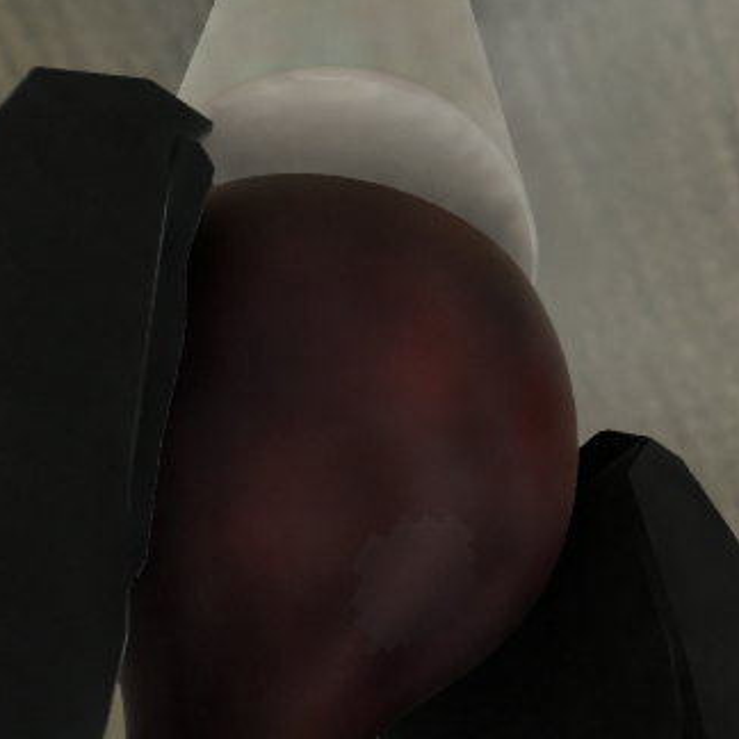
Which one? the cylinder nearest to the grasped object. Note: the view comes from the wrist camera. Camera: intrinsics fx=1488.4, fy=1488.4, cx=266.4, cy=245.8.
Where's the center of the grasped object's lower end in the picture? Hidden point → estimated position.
[335, 328]

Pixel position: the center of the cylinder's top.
[330, 274]

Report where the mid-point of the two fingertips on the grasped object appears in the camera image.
[321, 372]

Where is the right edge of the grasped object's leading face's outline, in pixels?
[560, 365]

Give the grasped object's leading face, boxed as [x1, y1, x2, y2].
[120, 165, 562, 461]

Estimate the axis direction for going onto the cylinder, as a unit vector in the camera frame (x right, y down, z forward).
[0.06, -0.38, 0.92]

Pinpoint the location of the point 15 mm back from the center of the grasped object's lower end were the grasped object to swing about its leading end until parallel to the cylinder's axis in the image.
[331, 443]

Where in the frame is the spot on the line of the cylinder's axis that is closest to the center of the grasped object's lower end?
[328, 326]

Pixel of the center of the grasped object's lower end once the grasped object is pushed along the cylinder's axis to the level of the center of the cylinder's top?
[337, 277]

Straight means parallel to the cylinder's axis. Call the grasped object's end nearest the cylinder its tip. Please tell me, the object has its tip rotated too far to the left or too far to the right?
Too far to the right.

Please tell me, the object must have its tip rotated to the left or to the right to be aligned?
To the left.

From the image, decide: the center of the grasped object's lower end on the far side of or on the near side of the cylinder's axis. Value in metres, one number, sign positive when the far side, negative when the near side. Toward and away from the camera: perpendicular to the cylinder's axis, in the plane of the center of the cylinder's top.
0.000

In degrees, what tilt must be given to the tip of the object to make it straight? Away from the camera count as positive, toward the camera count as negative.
+25°

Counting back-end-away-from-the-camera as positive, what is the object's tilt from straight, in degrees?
25 degrees

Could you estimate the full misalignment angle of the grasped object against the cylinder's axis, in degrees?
26
